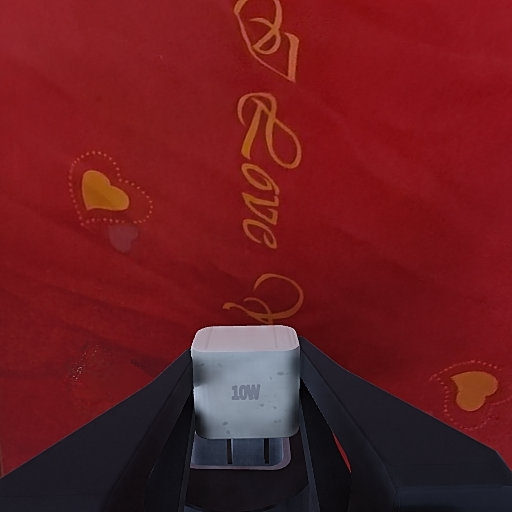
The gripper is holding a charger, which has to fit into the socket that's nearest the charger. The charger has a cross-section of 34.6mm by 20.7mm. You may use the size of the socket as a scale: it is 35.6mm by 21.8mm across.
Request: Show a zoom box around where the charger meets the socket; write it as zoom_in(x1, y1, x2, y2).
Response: zoom_in(110, 222, 400, 512)
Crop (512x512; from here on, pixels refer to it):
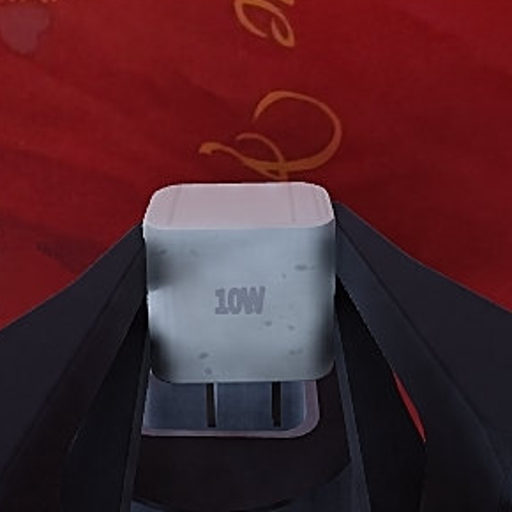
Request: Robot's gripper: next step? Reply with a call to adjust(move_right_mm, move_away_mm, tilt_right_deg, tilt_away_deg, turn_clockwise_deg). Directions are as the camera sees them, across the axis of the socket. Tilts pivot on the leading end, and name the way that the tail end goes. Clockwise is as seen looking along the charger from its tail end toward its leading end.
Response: adjust(-4.3, 11.9, 1, 3, 2)
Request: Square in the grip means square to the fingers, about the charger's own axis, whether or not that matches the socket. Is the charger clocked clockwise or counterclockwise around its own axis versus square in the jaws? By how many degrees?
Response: 1.5° clockwise
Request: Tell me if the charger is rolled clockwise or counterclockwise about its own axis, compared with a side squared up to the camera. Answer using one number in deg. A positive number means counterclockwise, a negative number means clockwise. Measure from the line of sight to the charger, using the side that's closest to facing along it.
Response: -1.7
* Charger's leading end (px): [244, 418]
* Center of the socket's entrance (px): [223, 395]
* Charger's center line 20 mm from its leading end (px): [242, 328]
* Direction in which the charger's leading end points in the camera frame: [0.02, 0.98, 0.19]
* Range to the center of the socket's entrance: 15.9 cm
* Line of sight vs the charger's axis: 49.8°
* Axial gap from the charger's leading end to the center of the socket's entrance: 3.3 mm
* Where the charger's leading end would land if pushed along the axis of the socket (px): [244, 433]
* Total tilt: 3.1°
